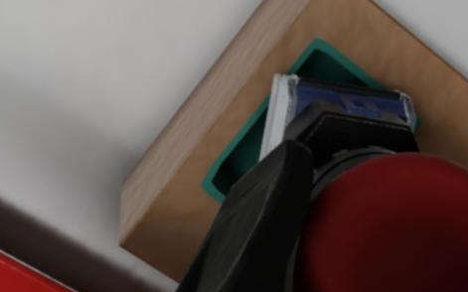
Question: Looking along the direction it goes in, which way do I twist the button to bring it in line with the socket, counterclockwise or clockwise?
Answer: Twist it 28° clockwise.

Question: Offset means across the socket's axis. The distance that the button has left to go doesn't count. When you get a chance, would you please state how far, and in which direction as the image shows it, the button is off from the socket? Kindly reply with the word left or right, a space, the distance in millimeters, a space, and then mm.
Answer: right 1.2 mm

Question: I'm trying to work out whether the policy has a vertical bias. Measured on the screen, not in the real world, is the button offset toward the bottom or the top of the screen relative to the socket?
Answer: Top

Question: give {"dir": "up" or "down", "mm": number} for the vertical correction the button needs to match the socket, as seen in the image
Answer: {"dir": "down", "mm": 1.4}

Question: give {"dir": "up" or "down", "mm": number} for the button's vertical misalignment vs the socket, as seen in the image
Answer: {"dir": "up", "mm": 1.4}

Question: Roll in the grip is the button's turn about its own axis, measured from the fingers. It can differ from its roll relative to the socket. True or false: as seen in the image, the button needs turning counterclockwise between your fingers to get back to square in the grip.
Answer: False

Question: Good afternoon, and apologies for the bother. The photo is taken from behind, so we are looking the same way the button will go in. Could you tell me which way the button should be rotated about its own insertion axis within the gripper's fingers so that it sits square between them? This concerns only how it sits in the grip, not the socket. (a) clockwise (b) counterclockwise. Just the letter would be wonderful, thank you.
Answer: a
